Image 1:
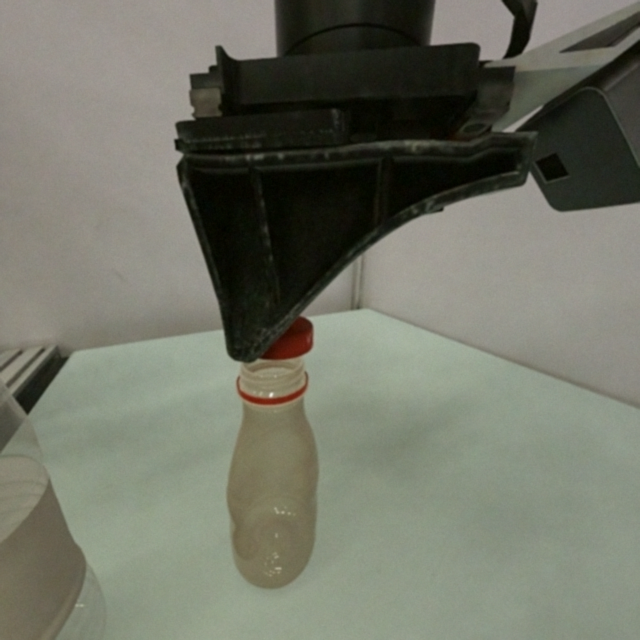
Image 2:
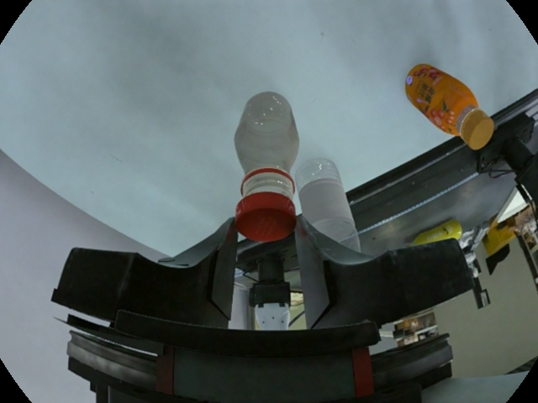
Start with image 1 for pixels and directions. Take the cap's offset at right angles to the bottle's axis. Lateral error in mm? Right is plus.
3 mm

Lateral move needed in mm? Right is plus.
-3 mm

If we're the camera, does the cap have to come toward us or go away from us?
toward us

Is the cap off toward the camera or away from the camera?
away from the camera
